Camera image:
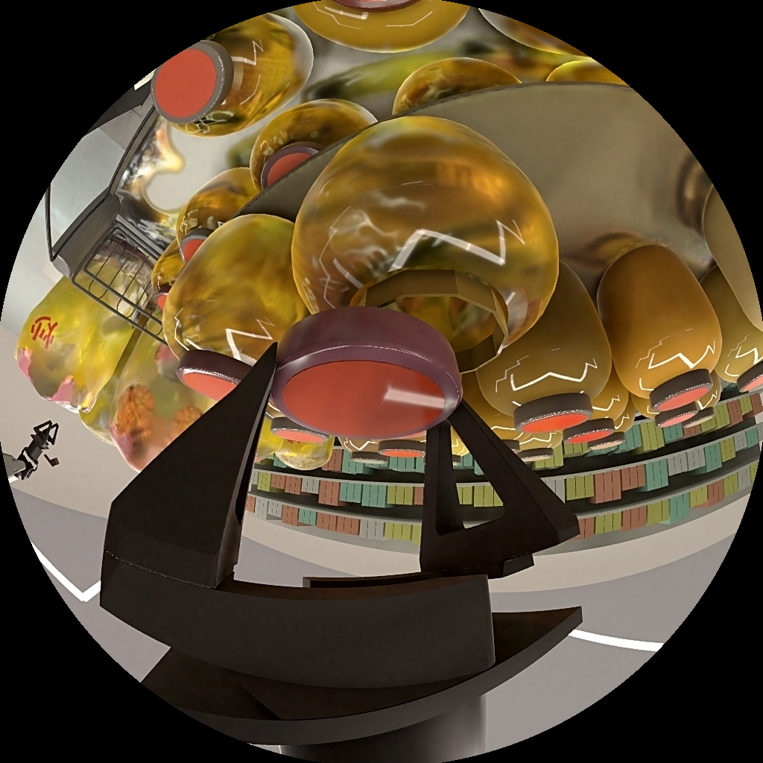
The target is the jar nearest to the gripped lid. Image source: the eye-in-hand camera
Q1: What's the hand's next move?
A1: Tilt the gripped lid's tail end 3.7° to the left and 8.1° further from the camera, pivoting on its leading end. Move the gripped lid 25.3 mm to the right and 5.3 mm nearer to the camera. Then guide it straight on.
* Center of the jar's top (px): (430, 345)
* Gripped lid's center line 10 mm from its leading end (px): (363, 396)
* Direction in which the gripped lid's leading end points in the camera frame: [0.00, -0.85, 0.53]

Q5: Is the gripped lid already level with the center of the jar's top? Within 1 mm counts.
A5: No
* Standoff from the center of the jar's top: 11.6 mm
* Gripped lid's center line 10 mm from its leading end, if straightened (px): (362, 398)
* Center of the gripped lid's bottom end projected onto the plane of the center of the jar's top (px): (367, 349)
